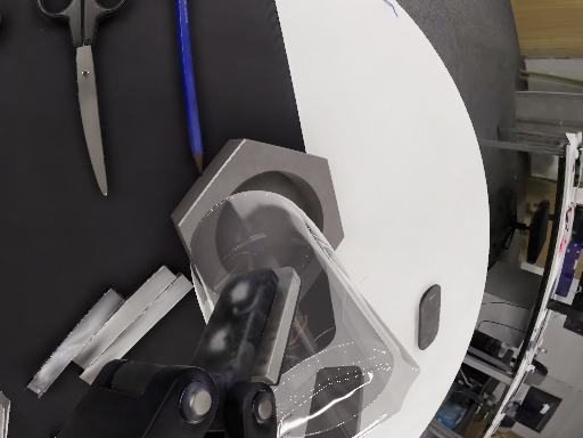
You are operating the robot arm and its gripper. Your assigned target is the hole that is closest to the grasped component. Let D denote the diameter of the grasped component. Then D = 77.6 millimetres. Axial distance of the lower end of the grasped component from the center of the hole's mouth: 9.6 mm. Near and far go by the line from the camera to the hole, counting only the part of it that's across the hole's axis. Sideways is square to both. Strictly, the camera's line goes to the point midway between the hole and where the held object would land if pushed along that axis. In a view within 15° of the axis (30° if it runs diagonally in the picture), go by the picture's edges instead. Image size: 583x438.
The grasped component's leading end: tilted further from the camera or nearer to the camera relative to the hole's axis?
Further

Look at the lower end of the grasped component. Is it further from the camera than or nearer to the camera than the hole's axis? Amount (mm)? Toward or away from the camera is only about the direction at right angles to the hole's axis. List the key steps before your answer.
Leading end at (252, 251), hole at (274, 232)
Gap along the axis ≈ 9.6 mm
Pushed straight in, it lands at (246, 247)
Its miss has a component of 16.1 px nearer to the camera
Scale that way ≈ 1.32 px/mm
Offset = 16.1 / 1.32 = 12.2 mm
Answer: 12.2 mm nearer

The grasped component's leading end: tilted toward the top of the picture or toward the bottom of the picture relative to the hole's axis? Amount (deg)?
13° up

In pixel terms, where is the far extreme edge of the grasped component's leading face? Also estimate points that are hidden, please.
(297, 278)

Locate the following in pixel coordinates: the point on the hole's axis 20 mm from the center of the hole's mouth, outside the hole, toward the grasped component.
(290, 240)

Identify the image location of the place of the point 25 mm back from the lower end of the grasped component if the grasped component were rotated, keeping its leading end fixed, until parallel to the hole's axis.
(272, 265)
